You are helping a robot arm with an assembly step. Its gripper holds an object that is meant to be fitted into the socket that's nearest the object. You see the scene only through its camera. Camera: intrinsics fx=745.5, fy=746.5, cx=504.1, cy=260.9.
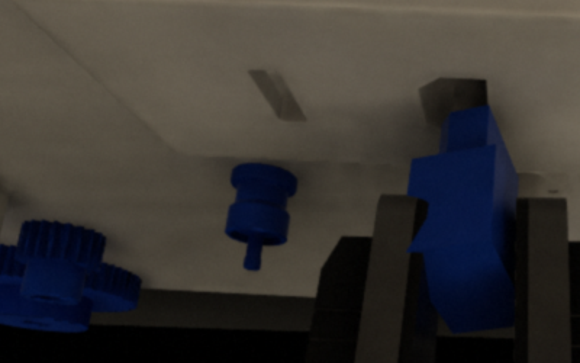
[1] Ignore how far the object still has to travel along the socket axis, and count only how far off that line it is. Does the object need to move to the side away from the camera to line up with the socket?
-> No
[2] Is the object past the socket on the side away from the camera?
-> Yes
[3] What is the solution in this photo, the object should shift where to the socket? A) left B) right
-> A
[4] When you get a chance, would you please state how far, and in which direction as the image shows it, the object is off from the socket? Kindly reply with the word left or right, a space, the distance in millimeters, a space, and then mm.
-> right 4 mm
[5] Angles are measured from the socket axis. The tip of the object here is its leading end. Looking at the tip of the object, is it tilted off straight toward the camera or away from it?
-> Away
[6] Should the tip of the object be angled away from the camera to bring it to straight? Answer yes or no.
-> no
